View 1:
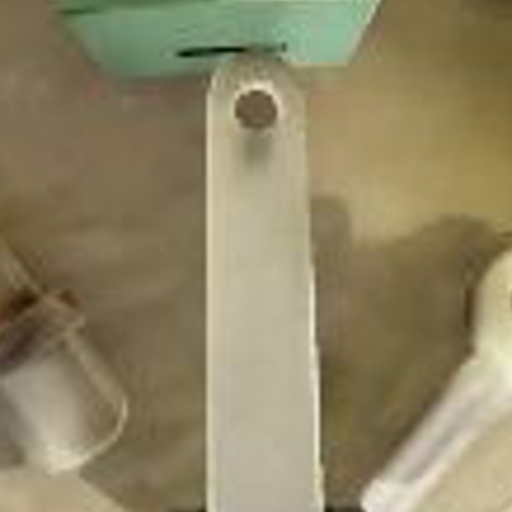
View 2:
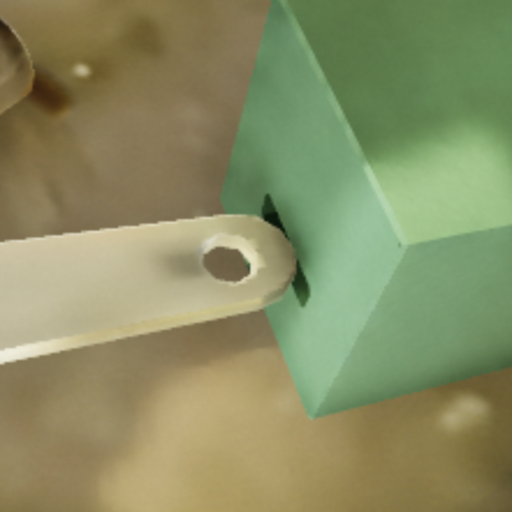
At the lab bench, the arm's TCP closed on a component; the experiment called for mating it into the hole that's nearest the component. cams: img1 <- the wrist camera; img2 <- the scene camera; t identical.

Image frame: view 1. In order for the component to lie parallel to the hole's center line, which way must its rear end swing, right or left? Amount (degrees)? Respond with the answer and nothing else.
Right, 2 degrees
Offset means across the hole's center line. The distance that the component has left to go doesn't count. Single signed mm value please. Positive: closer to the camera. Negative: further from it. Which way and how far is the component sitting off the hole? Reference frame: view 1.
4.4
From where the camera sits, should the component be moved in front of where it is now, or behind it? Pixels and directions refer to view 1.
behind
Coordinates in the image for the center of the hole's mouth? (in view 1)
[232, 50]
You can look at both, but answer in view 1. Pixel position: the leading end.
[254, 49]
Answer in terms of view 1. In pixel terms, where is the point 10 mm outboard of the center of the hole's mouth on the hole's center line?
[235, 109]
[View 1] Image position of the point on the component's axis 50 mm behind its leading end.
[262, 360]
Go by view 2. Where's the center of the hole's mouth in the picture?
[284, 249]
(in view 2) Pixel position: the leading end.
[293, 253]
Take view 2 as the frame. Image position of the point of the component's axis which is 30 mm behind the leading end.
[83, 287]
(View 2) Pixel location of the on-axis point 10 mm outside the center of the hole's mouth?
[221, 261]
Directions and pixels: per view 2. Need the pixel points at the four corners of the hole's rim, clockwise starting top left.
[267, 190], [311, 291], [302, 311], [260, 211]
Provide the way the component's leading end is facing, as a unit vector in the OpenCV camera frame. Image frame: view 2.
[0.94, -0.16, 0.31]
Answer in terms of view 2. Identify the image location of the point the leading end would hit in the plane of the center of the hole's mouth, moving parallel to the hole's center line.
[300, 251]
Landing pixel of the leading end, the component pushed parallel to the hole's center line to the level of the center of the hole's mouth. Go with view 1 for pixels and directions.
[253, 43]
